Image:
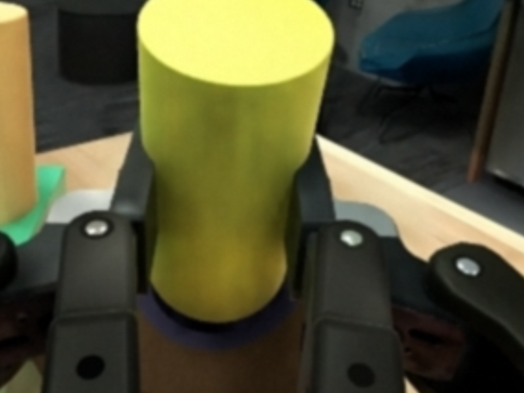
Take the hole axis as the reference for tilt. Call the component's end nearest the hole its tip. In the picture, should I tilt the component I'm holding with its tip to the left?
No
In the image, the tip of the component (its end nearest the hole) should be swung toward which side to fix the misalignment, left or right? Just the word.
right
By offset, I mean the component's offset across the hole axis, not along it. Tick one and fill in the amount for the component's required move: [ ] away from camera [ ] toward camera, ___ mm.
Away from camera, 2.6 mm
